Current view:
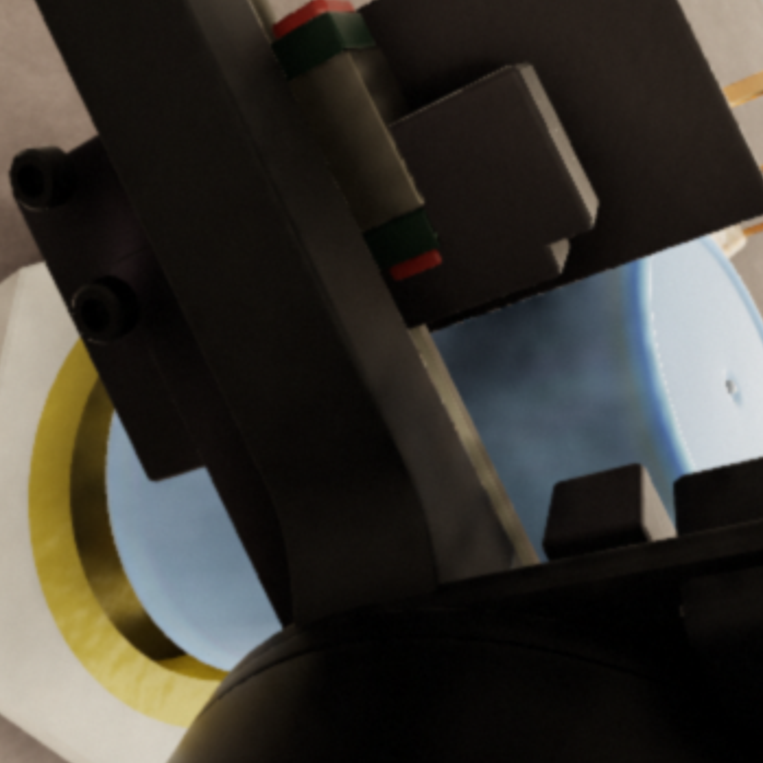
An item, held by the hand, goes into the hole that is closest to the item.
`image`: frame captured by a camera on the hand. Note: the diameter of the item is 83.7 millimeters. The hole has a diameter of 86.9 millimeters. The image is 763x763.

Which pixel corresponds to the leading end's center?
(264, 461)
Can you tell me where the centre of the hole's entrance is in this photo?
(244, 467)
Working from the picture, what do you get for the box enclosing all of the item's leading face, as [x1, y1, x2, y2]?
[104, 288, 382, 672]
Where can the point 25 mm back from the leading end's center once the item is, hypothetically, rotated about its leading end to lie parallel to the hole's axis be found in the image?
(330, 453)
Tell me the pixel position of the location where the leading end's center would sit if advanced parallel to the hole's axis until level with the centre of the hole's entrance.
(244, 463)
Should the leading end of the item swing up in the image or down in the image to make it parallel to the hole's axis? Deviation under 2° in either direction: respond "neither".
neither
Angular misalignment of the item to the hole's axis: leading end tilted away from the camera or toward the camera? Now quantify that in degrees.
toward, 6°
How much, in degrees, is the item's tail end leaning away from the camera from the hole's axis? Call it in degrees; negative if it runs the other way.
+6
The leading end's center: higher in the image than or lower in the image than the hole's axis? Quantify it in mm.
higher, 0.9 mm
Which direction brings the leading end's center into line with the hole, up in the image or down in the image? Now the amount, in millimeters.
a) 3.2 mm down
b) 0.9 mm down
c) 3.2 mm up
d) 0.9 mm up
b
